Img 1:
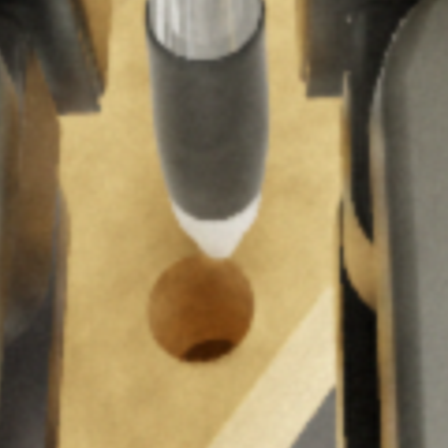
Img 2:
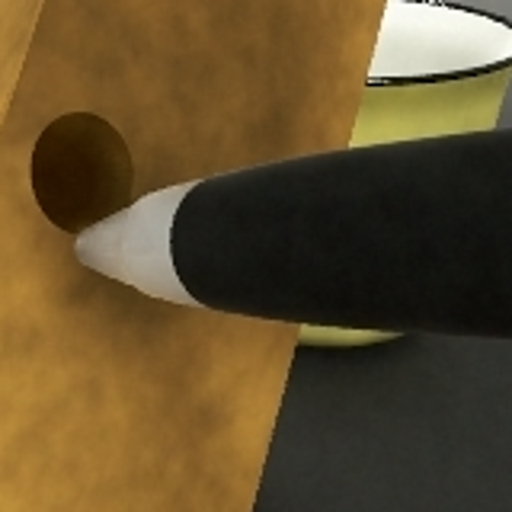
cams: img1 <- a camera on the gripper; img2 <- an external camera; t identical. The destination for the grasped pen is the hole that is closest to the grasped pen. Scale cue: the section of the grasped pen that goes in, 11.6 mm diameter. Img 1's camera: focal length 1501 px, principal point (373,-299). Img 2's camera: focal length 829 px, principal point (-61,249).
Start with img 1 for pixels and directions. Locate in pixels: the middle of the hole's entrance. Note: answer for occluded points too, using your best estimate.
(201,307)
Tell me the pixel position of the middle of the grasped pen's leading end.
(219,242)
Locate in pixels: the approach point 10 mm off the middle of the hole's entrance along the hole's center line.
(195,272)
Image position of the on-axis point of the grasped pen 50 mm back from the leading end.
(206,27)
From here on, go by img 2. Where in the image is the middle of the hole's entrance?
(83,173)
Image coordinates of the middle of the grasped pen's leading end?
(90,247)
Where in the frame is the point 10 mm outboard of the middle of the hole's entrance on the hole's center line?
(148,163)
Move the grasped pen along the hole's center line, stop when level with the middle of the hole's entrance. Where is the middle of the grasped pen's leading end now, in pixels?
(85,247)
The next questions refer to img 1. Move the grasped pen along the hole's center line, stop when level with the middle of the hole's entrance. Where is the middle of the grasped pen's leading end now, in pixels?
(219,245)
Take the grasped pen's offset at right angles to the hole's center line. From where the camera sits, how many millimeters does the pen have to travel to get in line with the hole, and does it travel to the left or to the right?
3.1 mm, to the left
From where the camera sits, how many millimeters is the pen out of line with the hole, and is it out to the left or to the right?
3.1 mm, to the right
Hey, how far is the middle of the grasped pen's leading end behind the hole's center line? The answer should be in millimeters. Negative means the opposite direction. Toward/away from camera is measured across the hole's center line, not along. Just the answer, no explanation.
+6.7
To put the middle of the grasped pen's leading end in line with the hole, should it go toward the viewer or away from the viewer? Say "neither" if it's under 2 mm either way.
Toward
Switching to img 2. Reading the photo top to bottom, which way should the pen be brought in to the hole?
Toward the top
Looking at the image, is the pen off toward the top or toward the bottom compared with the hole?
It's off toward the bottom of the image.
